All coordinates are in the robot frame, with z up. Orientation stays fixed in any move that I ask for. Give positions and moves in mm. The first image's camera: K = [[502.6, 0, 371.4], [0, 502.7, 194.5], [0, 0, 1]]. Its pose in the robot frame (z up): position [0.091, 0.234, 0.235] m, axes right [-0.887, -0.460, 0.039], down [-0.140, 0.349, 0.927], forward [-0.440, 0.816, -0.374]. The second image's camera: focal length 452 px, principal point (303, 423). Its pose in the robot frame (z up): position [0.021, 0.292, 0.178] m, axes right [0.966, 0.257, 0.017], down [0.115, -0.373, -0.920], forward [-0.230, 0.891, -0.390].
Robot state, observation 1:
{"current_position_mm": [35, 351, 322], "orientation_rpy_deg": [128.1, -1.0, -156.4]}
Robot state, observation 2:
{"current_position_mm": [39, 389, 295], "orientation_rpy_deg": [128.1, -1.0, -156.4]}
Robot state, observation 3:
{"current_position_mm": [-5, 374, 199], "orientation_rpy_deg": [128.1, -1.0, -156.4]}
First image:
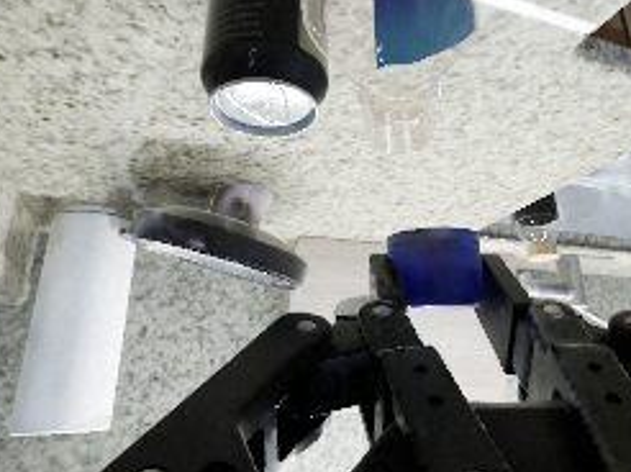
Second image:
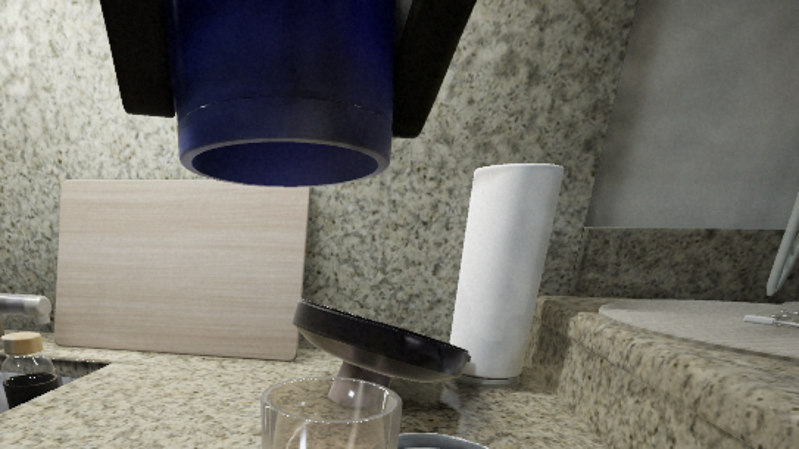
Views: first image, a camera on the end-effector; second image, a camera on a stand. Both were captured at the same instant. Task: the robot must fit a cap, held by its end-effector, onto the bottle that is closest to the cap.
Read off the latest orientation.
[128.1, -1.0, -156.4]
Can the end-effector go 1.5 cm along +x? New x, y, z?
[10, 374, 199]
